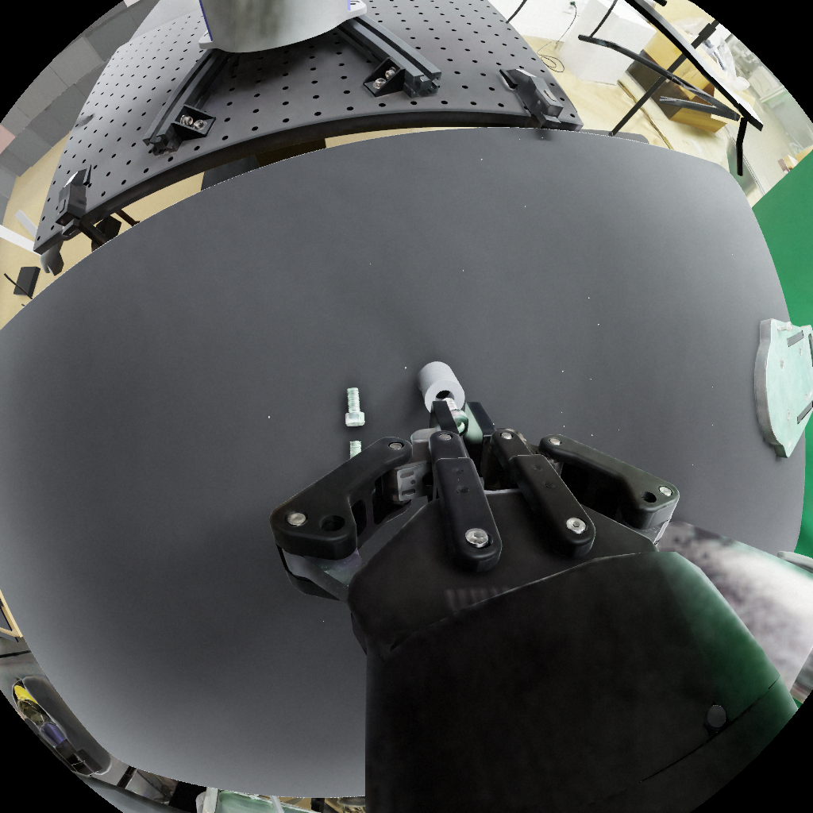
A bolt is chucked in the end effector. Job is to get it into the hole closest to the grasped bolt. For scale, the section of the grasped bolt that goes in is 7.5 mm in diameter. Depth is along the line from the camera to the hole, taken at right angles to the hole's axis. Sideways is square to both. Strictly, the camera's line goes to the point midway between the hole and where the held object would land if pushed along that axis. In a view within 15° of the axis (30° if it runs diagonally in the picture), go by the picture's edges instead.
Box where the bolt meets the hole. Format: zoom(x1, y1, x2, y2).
zoom(400, 360, 500, 460)
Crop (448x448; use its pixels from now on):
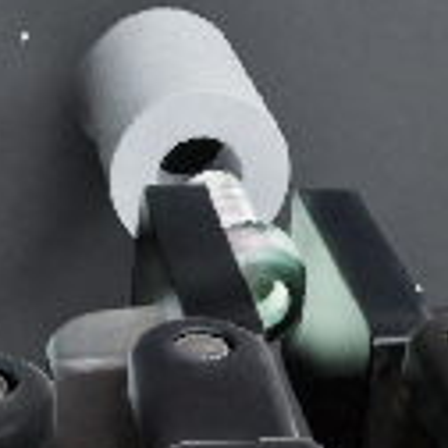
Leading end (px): (211, 198)
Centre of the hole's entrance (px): (200, 177)
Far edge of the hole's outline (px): (215, 214)
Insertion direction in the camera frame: [-0.05, -0.39, 0.92]
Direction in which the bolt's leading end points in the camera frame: [-0.11, -0.47, 0.88]
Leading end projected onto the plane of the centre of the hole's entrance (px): (209, 194)

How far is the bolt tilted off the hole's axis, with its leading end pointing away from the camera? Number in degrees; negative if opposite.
-6

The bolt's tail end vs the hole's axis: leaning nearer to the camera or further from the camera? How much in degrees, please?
Further, 6°

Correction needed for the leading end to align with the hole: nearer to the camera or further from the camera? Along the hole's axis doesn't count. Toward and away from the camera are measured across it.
Nearer

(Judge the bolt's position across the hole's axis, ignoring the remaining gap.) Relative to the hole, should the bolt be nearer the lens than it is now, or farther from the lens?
Nearer
